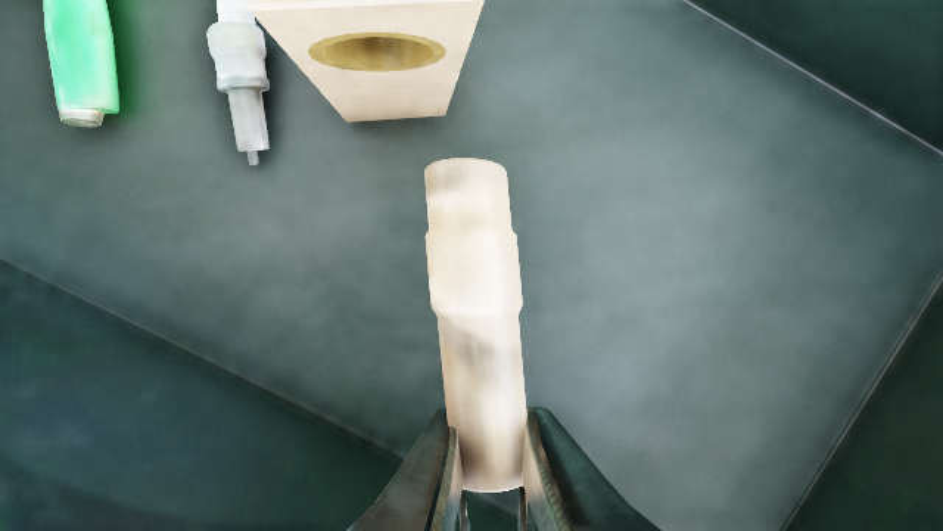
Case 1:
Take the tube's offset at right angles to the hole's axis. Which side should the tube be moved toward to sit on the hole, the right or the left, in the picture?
left
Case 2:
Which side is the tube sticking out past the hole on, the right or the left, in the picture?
right
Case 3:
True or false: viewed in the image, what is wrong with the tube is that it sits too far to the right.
True
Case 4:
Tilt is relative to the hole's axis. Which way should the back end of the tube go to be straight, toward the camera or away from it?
Away from the camera, by 9°.
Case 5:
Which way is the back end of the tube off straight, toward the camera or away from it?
Toward the camera, by 9°.
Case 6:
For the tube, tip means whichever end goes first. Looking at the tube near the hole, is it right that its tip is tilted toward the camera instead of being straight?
No
